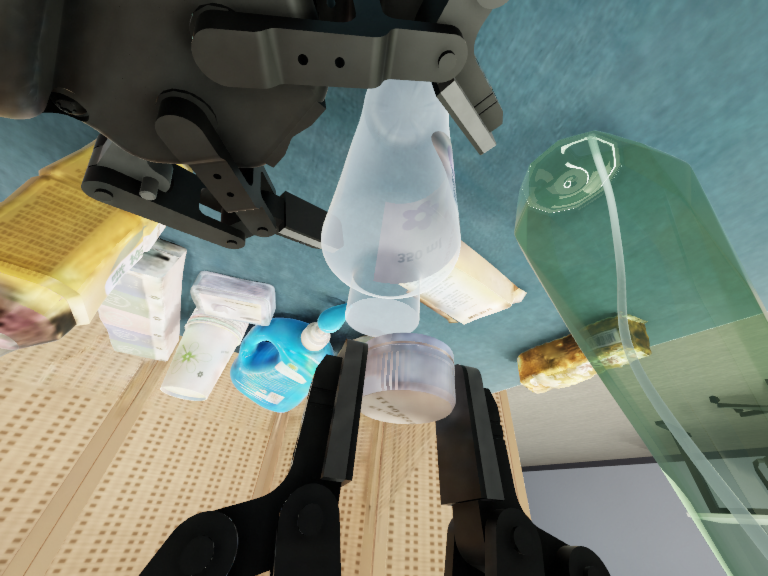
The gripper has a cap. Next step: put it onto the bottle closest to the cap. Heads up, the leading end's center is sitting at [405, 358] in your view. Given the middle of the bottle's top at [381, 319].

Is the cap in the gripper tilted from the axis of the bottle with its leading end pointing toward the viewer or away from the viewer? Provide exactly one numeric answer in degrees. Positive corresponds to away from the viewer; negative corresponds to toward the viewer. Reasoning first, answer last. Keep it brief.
If it were straight, the cap would be seen about 65° from end-on
It's seen about 62° from end-on
Its rear end leans 65 - 62 = 3° toward the viewer, so its leading end points away from the viewer
Answer: +3

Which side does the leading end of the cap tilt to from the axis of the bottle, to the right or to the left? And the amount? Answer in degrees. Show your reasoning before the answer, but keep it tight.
Leading end at [405, 358]
10 mm back along its center line: [405, 385]
If it were straight, that would be at [404, 386]
The difference has a component of 0.5 px to the right
At about 3.06 px/mm, that's 0.5 / 3.06 = 0.2 mm
Its rear end leans asin(0.2 / 10) = 1° that way, so its leading end points to the left
Answer: 1° left

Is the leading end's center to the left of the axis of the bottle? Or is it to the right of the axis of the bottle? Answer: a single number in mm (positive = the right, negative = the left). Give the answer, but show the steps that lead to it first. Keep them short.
Leading end at [405, 358], bottle at [381, 319]
Gap along the axis ≈ 8.0 mm
Pushed straight on, it lands at [405, 337]
Its miss has a component of 25.1 px to the right
Scale that way ≈ 2.84 px/mm
Offset = 25.1 / 2.84 = 8.8 mm
Answer: +8.8

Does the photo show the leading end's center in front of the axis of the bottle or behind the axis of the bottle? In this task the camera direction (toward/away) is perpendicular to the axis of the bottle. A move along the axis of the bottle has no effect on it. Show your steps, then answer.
Leading end at [405, 358], bottle at [381, 319]
Gap along the axis ≈ 8.0 mm
Pushed straight on, it lands at [405, 337]
Its miss has a component of 16.5 px away from the viewer
Scale that way ≈ 1.46 px/mm
Offset = 16.5 / 1.46 = 11.3 mm
Answer: Behind

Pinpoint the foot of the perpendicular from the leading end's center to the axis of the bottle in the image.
[379, 340]

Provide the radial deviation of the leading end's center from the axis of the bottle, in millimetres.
14.4
